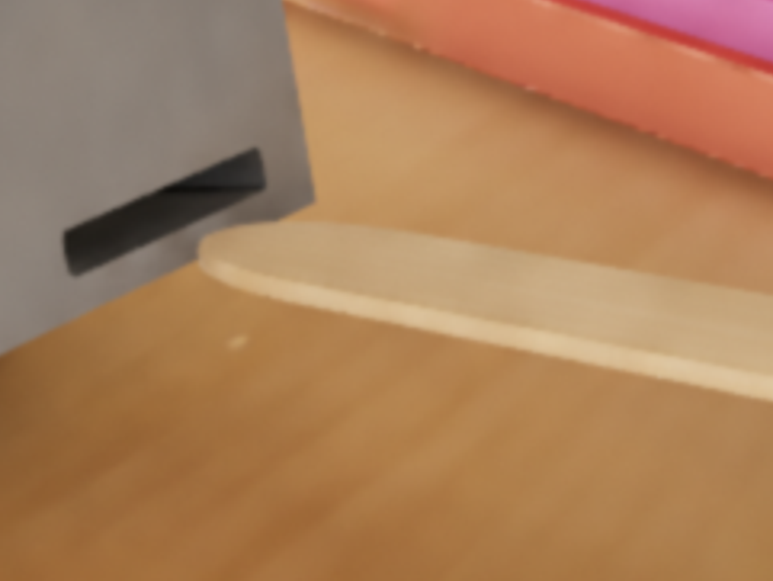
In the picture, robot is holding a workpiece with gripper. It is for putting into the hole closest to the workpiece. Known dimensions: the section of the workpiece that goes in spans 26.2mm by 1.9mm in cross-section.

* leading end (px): x=216, y=238
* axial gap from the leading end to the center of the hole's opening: 0.30 cm
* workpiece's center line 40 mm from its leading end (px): x=696, y=329
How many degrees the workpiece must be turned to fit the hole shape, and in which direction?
9° counterclockwise
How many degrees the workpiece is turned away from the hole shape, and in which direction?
9° clockwise
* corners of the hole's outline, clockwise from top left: x=60, y=231, x=260, y=144, x=267, y=189, x=69, y=280
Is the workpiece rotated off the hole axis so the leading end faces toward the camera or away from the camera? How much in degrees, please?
toward, 11 degrees
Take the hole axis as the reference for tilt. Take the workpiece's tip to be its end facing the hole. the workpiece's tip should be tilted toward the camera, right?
no
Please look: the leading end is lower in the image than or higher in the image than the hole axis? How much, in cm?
lower, 0.26 cm
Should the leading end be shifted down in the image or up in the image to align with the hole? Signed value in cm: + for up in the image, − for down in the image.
0.26
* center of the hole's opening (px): x=169, y=209
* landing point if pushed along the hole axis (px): x=188, y=238
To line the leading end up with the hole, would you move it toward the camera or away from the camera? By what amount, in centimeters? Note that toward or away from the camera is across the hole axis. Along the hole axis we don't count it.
toward, 0.27 cm
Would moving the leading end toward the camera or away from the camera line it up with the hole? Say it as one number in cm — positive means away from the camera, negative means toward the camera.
-0.27
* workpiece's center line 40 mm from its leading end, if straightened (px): x=666, y=240
